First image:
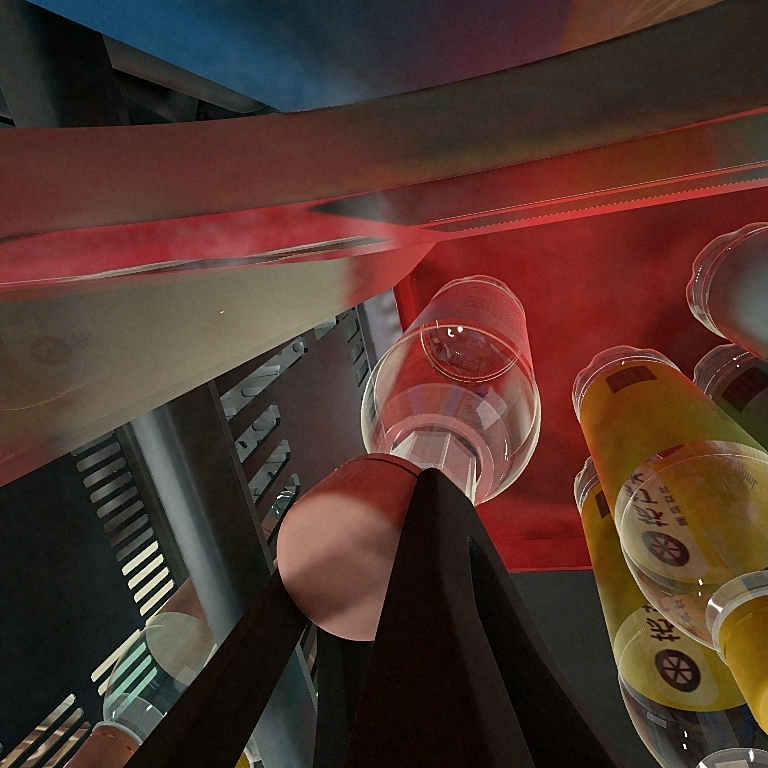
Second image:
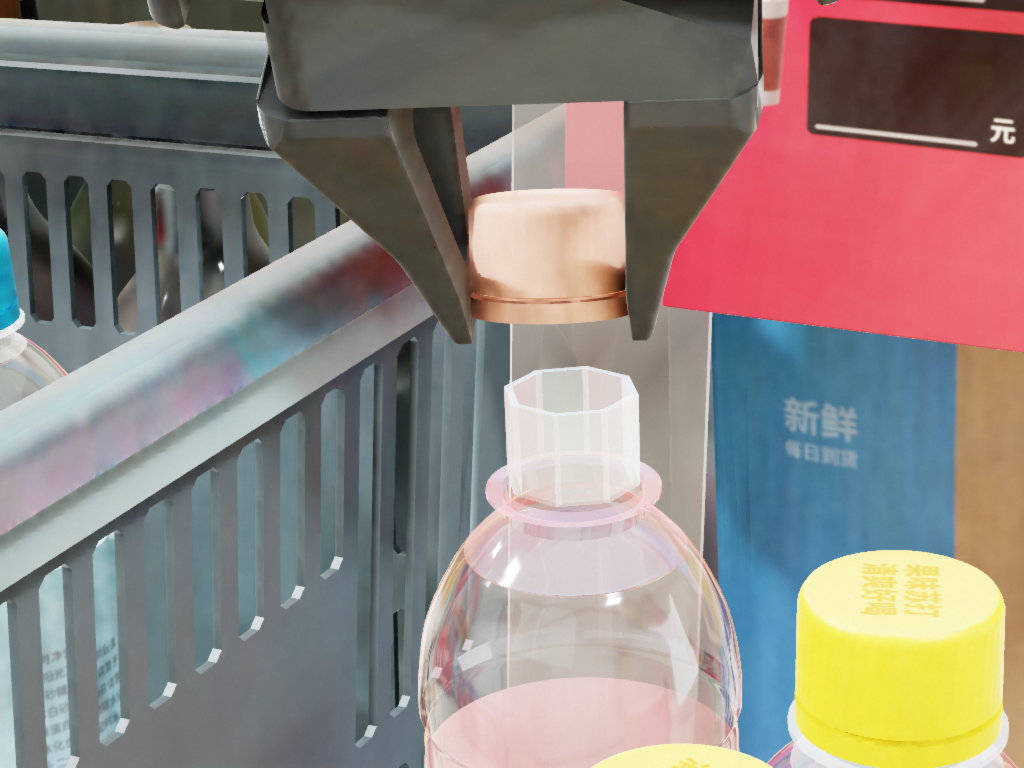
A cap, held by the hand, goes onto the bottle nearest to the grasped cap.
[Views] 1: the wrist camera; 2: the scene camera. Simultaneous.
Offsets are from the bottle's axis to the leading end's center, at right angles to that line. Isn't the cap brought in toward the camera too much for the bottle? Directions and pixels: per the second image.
No
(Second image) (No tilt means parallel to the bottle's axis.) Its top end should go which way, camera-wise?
Toward the camera.
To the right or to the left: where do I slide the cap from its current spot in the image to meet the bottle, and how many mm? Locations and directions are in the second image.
To the right, 3 mm
